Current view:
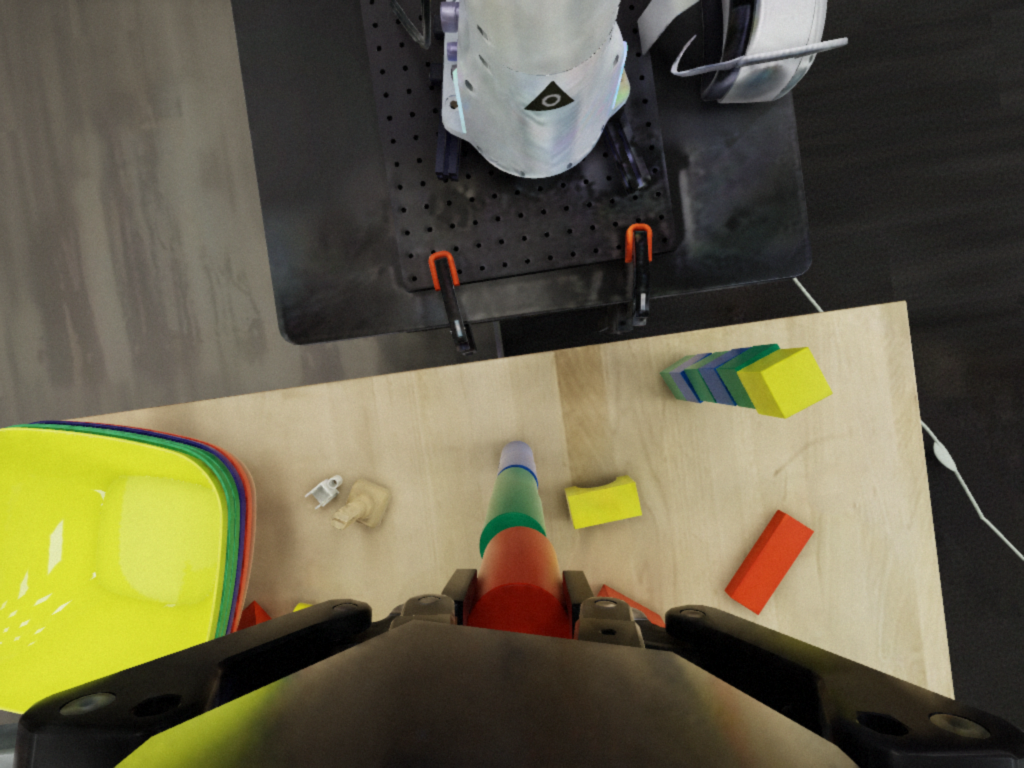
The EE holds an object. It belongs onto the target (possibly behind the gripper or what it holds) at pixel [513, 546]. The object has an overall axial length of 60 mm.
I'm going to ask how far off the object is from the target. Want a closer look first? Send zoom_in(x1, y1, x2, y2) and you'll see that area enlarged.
zoom_in(410, 530, 620, 740)
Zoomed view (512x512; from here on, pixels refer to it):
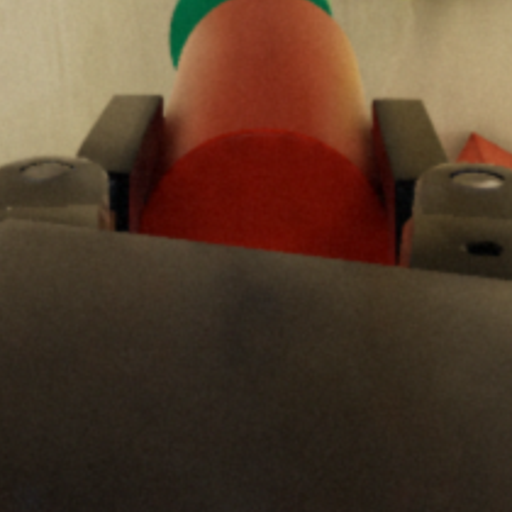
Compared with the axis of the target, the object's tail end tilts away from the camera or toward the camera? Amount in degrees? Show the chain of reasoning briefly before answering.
If it were straight, the object would be seen about 22° from end-on
It's seen about 18° from end-on
Its tail end leans 22 - 18 = 4° toward the camera, so its leading end points away from the camera
So: 4° toward
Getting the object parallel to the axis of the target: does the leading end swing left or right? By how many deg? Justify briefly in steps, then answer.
Leading end at [268, 82]
50 mm back along its center line: [265, 225]
If it were straight, that would be at [267, 251]
The difference has a component of 3.0 px left
At about 8.47 px/mm, that's 3.0 / 8.47 = 0.4 mm
Its tail end leans asin(0.4 / 50) = 0° that way
So: 0°
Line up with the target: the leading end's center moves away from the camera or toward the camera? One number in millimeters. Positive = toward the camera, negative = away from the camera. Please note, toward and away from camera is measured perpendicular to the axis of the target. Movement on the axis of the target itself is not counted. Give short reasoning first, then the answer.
Leading end at [268, 82], target at [252, 41]
Gap along the axis ≈ 16.6 mm
Pushed straight on, it lands at [268, 44]
Its miss has a component of 2.8 px away from the camera
Scale that way ≈ 5.66 px/mm
Offset = 2.8 / 5.66 = 0.5 mm
So: 0.5
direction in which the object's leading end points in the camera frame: [0.02, 0.04, 1.00]
